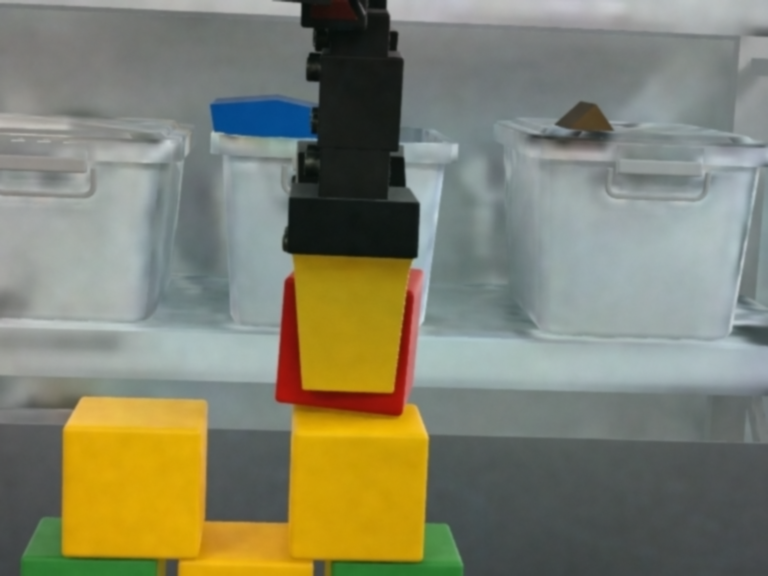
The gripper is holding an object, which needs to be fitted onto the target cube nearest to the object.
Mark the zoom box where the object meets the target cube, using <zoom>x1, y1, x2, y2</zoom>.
<zoom>200, 240, 470, 510</zoom>
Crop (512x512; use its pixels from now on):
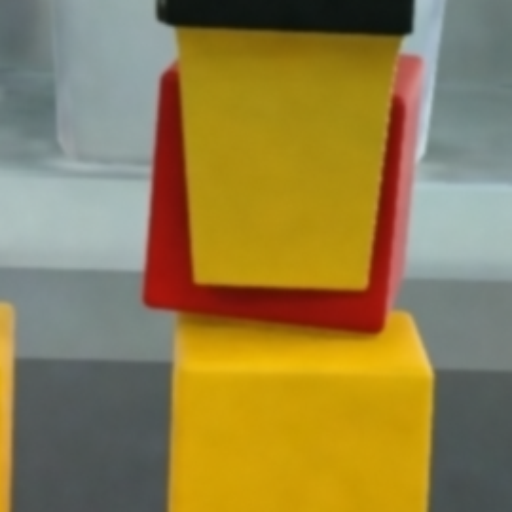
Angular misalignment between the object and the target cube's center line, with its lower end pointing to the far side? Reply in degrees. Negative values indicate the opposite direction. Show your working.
If it were straight, the object would be seen about 77° from end-on
It's seen about 75° from end-on
Its top leans 77 - 75 = 2° to the near side, so its lower end points to the far side
=> 2
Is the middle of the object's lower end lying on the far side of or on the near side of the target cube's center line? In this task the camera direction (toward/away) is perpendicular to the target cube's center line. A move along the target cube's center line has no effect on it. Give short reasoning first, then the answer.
Lower end at [276, 292], target cube at [300, 335]
Gap along the axis ≈ 1.7 mm
Pushed straight on, it lands at [276, 305]
Its miss has a component of 29.0 px to the far side
Scale that way ≈ 1.86 px/mm
Offset = 29.0 / 1.86 = 15.6 mm
=> Far side
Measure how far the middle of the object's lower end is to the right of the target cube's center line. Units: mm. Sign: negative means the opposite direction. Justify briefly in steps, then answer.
Lower end at [276, 292], target cube at [300, 335]
Gap along the axis ≈ 1.7 mm
Pushed straight on, it lands at [276, 305]
Its miss has a component of 25.0 px left
Scale that way ≈ 8.05 px/mm
Offset = 25.0 / 8.05 = 3.1 mm
=> -3.1
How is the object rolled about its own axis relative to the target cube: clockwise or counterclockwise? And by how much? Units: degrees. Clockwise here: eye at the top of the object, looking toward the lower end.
Clockwise, 10°
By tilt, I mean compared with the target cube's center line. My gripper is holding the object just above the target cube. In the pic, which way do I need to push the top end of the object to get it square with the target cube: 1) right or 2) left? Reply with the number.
2
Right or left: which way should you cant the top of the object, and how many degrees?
Left, 3 degrees
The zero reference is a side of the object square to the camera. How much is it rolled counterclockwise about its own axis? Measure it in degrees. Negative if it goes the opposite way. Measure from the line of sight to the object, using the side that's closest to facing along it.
-6
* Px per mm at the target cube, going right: 8.2
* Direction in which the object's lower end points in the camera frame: [-0.09, 0.98, 0.20]
